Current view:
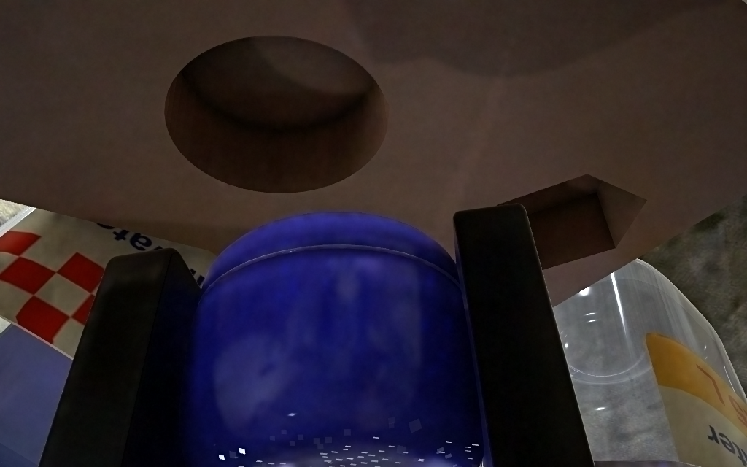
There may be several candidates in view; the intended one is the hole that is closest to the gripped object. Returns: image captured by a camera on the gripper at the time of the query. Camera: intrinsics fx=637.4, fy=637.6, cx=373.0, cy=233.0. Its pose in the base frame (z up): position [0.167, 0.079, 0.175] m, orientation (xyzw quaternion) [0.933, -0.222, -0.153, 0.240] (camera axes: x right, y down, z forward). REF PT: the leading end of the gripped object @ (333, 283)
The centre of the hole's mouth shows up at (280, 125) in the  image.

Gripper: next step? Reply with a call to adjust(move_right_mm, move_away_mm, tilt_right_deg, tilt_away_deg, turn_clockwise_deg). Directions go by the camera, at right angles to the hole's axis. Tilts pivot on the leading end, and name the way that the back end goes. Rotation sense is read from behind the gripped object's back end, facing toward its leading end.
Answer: adjust(-6.6, 4.4, 1, 2, 0)
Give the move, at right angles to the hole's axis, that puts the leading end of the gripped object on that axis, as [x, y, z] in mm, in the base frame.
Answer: [-7.9, 0.3, 0.1]
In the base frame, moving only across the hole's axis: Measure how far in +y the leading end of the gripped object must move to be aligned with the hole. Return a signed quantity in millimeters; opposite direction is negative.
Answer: 0
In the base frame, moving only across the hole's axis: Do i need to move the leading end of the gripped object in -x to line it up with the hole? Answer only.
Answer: Yes
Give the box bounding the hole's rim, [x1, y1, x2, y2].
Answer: [165, 35, 389, 193]
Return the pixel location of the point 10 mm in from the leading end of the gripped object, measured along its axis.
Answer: (334, 363)
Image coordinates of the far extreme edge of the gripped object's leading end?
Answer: (330, 340)
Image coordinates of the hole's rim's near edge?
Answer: (274, 35)
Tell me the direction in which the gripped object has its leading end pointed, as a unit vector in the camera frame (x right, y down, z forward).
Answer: [-0.05, -0.81, 0.59]
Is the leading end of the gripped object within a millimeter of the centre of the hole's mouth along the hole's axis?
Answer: No
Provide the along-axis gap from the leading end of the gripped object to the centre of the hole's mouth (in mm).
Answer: 29
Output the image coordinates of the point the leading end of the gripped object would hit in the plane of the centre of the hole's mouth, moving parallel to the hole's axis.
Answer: (325, 104)
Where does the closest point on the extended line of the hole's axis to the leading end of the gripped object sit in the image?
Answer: (277, 302)
